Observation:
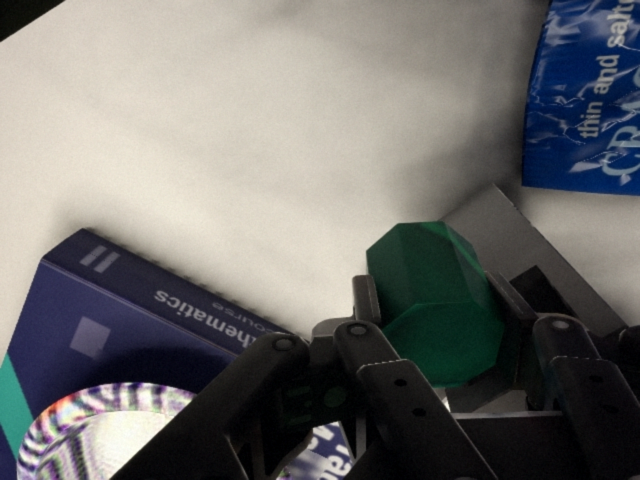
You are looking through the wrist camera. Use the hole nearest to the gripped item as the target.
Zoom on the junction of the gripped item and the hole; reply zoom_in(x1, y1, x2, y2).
zoom_in(260, 110, 630, 480)
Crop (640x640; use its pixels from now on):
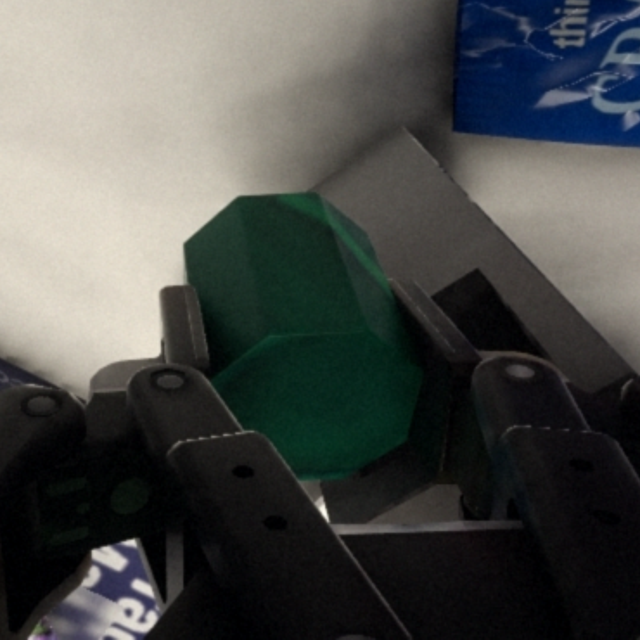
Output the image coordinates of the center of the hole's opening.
(424, 364)
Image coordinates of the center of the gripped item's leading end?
(353, 378)
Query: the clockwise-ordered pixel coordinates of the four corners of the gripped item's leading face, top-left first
(299, 335), (365, 286), (421, 432), (338, 484)
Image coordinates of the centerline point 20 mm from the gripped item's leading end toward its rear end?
(284, 328)
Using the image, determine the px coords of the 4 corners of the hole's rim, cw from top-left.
(323, 361), (478, 266), (559, 368), (361, 479)
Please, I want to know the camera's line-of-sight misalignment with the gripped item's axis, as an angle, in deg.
48.9
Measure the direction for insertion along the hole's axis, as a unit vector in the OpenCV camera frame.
[0.63, 0.74, 0.25]
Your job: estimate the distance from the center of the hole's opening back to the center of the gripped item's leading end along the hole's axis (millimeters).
9
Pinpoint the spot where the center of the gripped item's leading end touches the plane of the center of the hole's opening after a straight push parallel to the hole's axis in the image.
(379, 410)
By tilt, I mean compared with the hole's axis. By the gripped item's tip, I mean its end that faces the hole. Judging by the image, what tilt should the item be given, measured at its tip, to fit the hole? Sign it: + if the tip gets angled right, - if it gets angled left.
-11.9°
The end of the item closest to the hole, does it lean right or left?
It leans right.
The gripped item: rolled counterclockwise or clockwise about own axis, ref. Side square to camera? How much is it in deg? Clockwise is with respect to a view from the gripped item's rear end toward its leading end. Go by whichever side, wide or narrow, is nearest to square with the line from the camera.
27.2° clockwise
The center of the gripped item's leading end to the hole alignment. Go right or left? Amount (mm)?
13 mm right
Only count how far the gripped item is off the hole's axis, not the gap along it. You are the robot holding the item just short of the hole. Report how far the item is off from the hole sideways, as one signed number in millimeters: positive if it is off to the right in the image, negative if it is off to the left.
-13 mm
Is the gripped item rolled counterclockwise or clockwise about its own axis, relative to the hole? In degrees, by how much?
7.1° clockwise
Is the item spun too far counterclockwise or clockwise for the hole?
Clockwise
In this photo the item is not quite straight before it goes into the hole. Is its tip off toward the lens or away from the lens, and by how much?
Away from the lens, 10.5°
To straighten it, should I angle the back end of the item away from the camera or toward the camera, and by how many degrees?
Away from the camera, 10.5 degrees
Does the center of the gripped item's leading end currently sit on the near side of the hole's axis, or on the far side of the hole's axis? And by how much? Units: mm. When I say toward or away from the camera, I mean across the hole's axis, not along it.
4 mm to the near side
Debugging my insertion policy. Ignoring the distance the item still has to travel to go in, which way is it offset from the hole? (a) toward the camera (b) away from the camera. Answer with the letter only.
a
